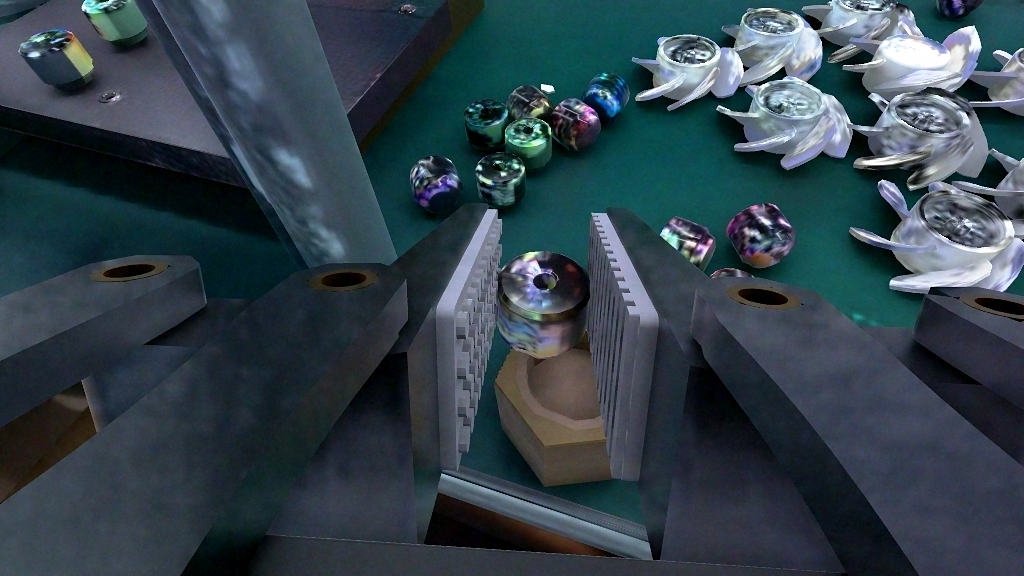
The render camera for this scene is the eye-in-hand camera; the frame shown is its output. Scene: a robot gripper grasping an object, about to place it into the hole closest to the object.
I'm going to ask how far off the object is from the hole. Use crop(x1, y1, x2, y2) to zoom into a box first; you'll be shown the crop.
crop(420, 260, 670, 510)
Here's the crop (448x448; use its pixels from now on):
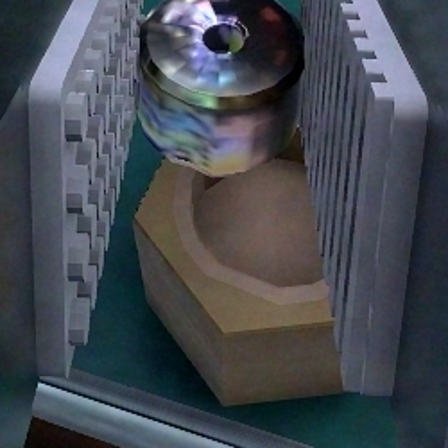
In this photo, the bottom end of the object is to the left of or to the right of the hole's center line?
left
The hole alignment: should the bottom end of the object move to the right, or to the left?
right
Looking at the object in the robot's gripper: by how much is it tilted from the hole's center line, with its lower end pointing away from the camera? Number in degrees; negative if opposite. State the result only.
-6.6
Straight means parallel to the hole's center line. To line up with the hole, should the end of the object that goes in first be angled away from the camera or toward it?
away
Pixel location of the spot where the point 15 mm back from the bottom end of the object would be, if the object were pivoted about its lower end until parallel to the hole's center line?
(213, 60)
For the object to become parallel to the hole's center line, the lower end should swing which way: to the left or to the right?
right
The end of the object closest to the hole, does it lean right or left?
It leans left.
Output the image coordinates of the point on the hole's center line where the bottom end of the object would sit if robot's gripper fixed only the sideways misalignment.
(287, 125)
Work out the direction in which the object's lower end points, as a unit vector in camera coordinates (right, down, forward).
[-0.01, 0.68, 0.73]
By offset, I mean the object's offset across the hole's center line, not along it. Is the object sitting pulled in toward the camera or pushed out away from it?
Pulled in toward the camera, 1.5 mm.
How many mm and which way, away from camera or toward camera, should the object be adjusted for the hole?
1.5 mm away from the camera.
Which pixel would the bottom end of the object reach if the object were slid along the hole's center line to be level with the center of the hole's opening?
(216, 207)
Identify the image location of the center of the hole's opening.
(280, 200)
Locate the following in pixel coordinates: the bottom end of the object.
(215, 133)
